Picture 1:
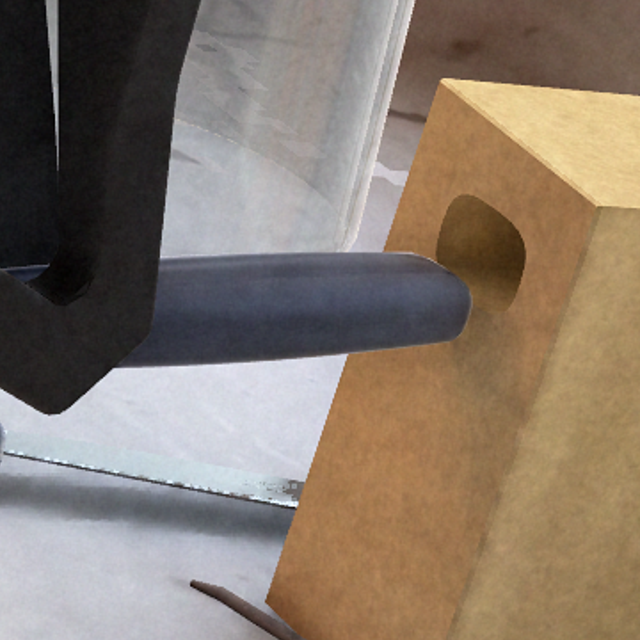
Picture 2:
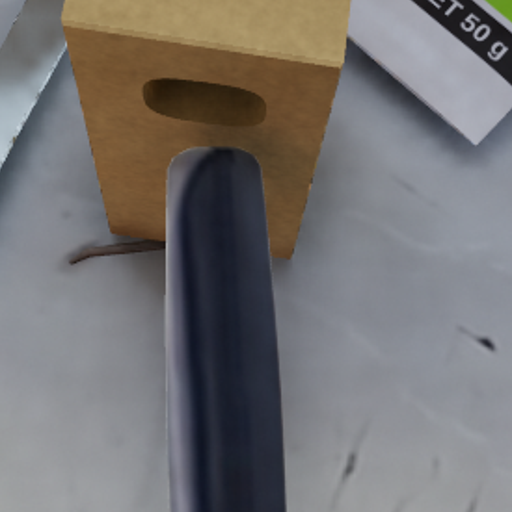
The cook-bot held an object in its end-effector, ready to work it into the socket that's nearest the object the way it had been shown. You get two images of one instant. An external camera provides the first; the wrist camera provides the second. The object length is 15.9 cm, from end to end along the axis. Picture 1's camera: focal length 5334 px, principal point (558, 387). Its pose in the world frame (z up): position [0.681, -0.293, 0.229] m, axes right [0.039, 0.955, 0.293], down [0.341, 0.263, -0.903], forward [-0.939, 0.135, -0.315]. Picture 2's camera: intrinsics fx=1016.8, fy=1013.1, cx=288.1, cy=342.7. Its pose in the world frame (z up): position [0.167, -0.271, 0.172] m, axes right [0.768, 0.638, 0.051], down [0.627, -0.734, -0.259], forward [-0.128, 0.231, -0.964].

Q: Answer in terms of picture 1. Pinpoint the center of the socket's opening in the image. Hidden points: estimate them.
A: (480, 253)

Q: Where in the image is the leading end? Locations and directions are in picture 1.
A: (446, 295)

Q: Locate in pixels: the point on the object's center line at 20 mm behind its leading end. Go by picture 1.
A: (317, 304)

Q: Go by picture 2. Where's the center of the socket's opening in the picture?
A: (204, 103)

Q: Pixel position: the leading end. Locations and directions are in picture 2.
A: (213, 150)

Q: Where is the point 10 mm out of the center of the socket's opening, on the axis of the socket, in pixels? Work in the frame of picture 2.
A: (193, 174)

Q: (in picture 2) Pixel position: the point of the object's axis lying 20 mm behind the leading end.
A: (219, 296)

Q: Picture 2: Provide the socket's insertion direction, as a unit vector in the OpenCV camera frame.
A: [0.12, -0.96, 0.26]

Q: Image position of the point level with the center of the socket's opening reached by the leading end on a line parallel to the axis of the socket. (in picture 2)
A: (218, 121)

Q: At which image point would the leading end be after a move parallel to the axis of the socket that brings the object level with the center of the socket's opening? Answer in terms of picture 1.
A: (476, 297)

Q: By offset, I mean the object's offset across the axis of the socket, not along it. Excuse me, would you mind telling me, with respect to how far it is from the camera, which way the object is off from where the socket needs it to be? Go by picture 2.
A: Too far from the camera

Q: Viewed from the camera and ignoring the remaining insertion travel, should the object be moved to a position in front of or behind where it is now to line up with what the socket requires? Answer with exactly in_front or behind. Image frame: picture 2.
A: in_front

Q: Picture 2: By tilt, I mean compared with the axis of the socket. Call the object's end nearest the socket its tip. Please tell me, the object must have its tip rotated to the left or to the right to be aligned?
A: To the right.

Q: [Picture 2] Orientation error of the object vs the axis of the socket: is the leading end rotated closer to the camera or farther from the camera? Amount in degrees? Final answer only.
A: 0°

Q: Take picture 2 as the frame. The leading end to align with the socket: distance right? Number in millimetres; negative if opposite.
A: -2

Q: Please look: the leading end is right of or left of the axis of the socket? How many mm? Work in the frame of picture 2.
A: 2 mm right

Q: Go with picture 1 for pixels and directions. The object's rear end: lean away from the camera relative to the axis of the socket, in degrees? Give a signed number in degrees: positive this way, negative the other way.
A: -9

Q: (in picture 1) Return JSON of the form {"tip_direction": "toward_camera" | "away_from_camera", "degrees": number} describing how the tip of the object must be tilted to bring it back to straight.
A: {"tip_direction": "toward_camera", "degrees": 9}
